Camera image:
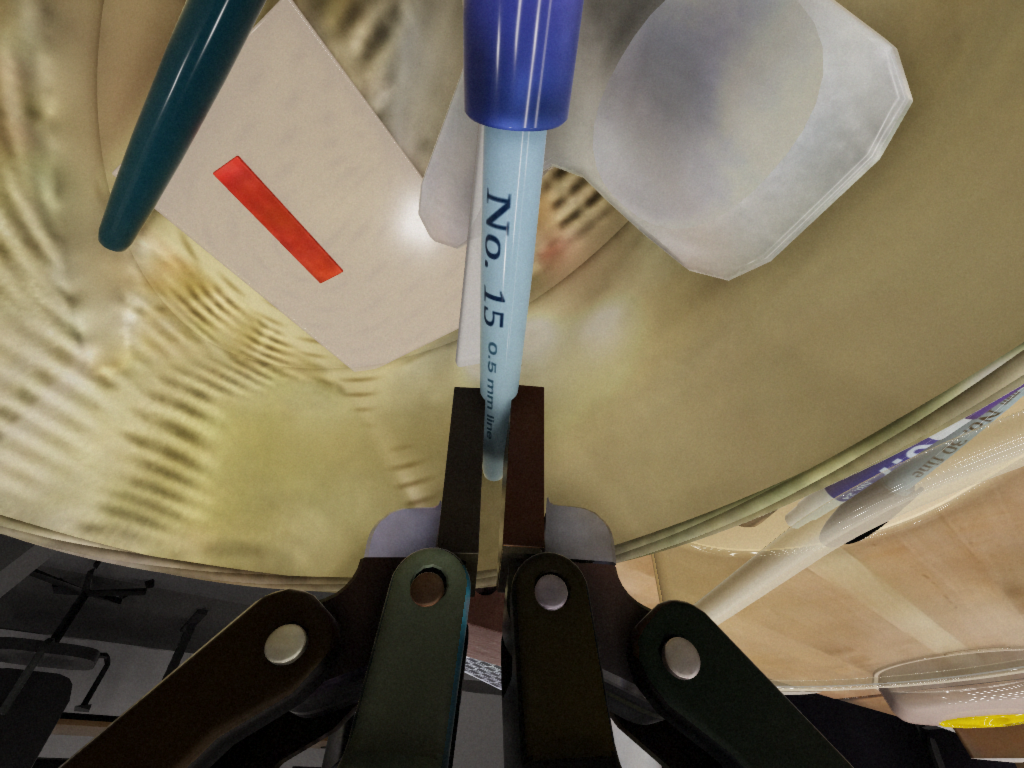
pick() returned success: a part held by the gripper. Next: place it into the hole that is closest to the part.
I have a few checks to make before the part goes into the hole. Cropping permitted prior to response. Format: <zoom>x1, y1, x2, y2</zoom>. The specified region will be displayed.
<zoom>370, 350, 640, 620</zoom>
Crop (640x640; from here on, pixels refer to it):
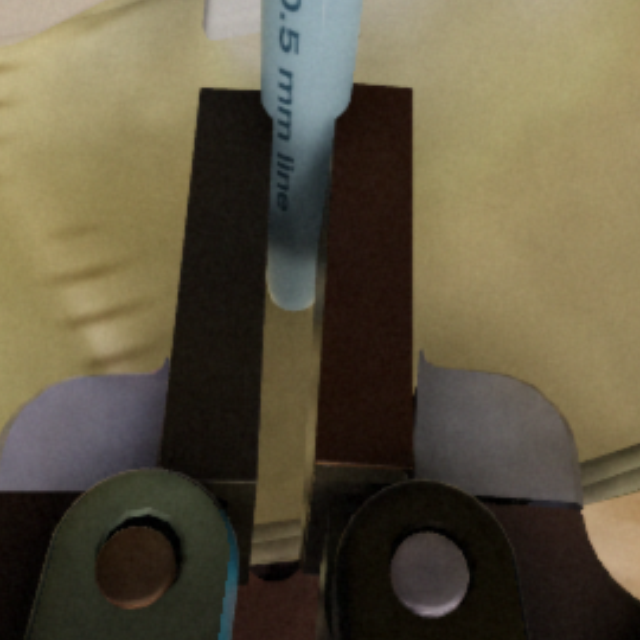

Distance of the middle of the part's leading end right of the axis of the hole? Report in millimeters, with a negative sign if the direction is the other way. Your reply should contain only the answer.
-1

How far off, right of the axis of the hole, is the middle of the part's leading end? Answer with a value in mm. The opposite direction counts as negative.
-1

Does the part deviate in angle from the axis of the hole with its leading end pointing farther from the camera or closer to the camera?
closer

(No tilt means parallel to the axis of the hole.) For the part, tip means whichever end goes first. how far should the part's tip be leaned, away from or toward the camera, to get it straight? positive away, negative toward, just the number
+2°

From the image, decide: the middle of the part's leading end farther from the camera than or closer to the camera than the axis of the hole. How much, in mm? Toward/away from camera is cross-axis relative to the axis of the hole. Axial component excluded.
farther, 2 mm

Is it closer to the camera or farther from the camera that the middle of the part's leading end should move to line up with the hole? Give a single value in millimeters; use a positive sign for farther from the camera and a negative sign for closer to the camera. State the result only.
-2

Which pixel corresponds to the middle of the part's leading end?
(293, 293)

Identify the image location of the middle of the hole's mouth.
(274, 547)

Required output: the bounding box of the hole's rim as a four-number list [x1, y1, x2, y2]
[242, 515, 306, 581]

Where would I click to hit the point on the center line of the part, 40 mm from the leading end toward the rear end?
(311, 31)

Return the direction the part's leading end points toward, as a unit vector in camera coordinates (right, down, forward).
[-0.07, 0.70, 0.71]

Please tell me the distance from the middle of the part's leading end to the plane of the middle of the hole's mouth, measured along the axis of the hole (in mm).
74 mm

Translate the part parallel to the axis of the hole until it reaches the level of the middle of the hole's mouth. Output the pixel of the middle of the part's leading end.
(272, 532)
